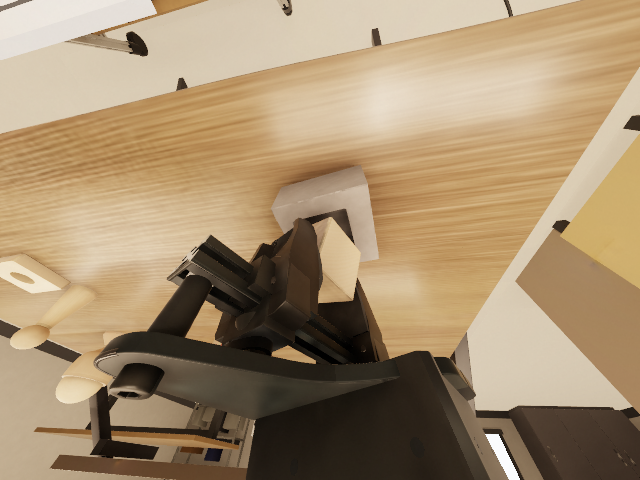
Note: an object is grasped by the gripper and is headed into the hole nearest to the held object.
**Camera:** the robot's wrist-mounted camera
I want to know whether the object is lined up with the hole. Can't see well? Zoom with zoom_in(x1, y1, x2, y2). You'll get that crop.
zoom_in(250, 160, 380, 290)
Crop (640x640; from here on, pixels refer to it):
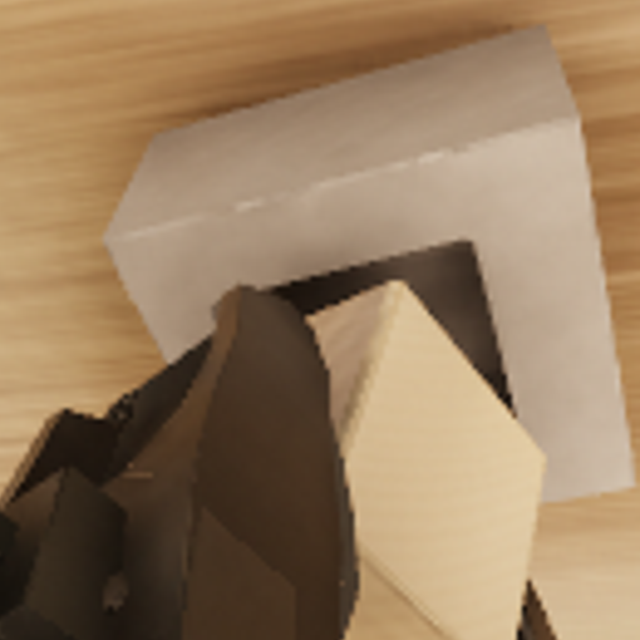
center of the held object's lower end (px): (374, 407)
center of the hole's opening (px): (372, 381)
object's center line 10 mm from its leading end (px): (352, 473)
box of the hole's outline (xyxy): [200, 236, 526, 496]
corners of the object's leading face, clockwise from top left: (201, 356), (401, 275), (551, 460), (354, 505)
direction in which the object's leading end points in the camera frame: [0.26, -0.73, 0.63]
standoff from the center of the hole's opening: 5 mm
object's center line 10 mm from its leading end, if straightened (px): (371, 465)
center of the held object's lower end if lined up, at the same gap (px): (371, 405)
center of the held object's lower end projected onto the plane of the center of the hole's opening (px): (374, 383)
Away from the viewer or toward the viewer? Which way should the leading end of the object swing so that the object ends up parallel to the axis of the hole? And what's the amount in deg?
away, 10 deg
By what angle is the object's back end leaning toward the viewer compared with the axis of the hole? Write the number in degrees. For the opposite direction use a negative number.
-10
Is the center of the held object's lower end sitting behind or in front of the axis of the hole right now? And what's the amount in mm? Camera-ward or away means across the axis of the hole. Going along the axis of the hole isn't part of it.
0 mm
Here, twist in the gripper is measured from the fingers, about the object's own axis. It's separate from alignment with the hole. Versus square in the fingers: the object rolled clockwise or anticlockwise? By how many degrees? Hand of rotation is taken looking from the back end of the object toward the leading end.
0 deg
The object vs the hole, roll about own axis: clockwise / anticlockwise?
anticlockwise
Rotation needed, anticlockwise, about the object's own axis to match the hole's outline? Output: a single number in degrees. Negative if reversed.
-20
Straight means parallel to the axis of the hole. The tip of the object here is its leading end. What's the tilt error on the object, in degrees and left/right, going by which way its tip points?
13° right
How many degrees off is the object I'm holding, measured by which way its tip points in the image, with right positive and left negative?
13°
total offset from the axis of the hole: 0 mm
